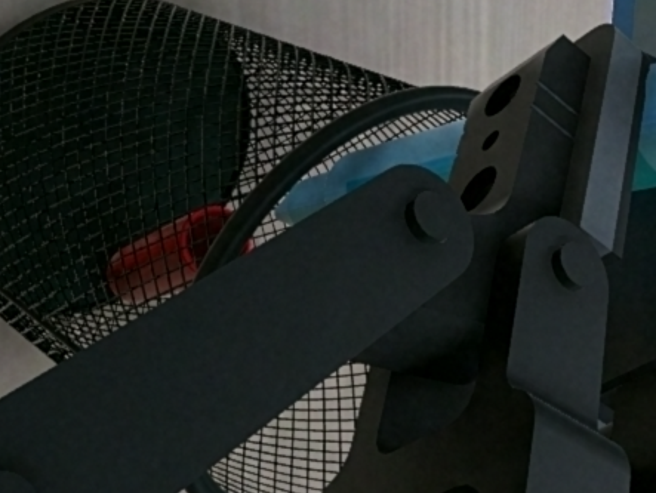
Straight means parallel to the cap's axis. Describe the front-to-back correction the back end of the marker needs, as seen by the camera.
Leaning away from the camera

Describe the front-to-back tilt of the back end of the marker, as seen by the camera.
Leaning toward the camera

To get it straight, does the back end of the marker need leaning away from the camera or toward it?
Away from the camera

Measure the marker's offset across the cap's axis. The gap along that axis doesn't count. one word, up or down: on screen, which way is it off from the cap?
up

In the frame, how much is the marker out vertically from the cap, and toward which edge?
0.8 mm, toward the top edge

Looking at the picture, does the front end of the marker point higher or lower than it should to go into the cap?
higher

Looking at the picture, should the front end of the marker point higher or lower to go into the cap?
lower

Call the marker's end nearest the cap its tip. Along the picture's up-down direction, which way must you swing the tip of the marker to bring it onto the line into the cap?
Downward
